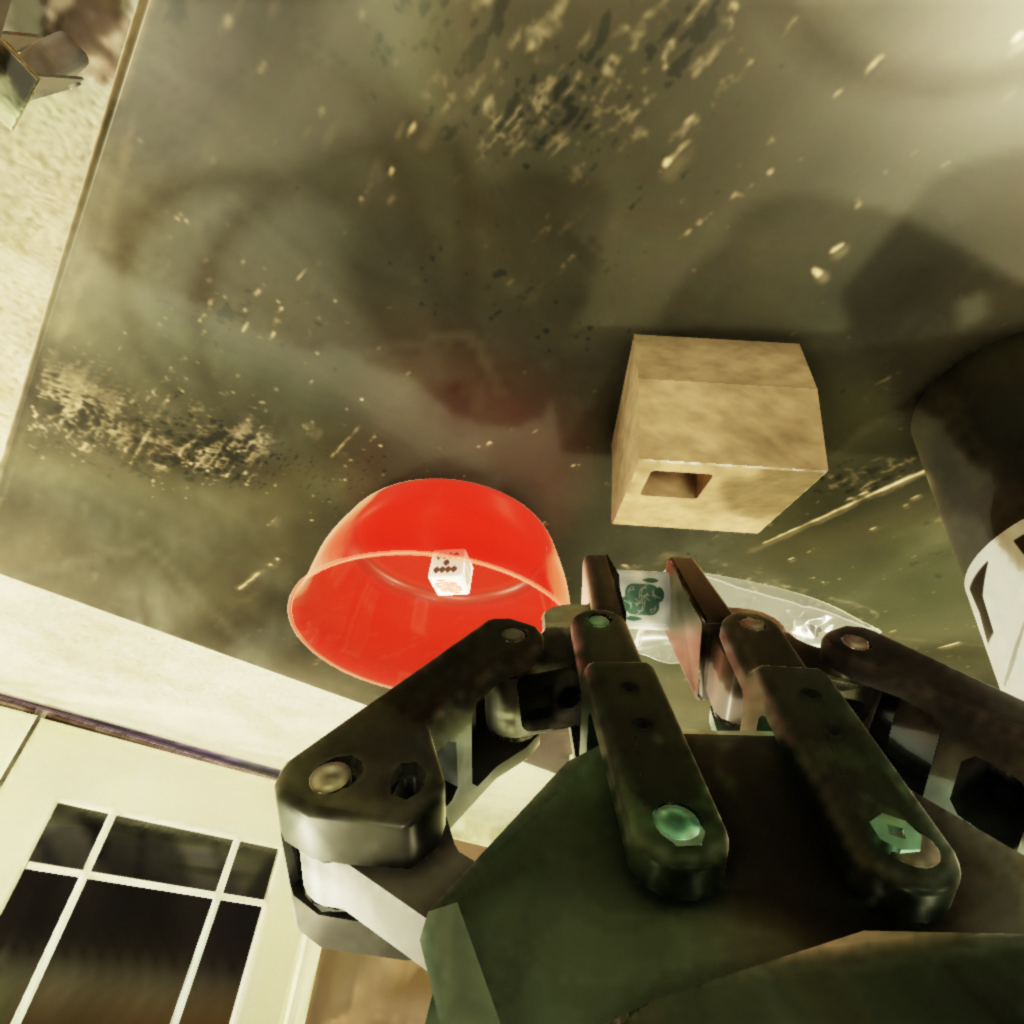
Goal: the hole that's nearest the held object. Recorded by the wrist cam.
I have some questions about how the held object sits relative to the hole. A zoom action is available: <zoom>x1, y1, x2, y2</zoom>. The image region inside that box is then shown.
<zoom>510, 390, 750, 630</zoom>
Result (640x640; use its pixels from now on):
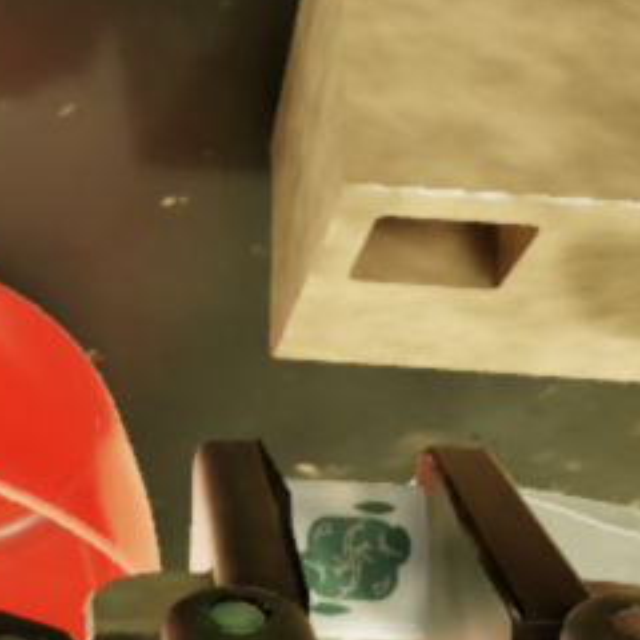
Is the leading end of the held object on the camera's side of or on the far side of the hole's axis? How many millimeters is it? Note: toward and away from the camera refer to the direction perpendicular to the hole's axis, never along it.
2.1 mm to the far side
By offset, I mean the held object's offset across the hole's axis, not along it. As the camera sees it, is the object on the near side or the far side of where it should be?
the far side
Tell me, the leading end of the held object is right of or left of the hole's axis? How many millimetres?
11.3 mm left
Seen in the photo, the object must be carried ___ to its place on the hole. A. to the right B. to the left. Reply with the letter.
A
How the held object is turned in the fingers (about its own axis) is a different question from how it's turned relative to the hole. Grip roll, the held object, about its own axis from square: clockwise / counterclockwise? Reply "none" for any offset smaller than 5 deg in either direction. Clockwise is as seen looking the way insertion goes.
none
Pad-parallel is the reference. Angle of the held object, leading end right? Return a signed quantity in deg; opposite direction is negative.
1
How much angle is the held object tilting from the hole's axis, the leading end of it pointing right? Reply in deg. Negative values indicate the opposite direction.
1
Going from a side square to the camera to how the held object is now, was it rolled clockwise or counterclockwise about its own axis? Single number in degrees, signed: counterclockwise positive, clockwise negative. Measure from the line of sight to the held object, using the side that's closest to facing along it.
-11
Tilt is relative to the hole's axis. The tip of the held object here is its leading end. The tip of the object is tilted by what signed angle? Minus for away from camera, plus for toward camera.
+11°
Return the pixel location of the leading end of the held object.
(337, 487)
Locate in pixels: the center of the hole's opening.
(439, 254)
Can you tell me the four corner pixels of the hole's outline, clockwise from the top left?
(377, 215), (544, 225), (497, 290), (345, 280)
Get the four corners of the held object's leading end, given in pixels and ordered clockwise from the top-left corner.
(252, 490), (274, 476), (431, 484), (395, 497)
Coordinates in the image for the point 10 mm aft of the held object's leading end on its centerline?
(336, 581)
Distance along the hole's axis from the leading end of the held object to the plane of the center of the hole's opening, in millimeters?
26.3 mm
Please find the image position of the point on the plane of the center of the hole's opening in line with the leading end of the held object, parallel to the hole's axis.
(336, 264)
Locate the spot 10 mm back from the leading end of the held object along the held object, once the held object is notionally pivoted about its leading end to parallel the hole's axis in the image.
(338, 579)
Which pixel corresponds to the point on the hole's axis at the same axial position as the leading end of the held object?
(446, 482)
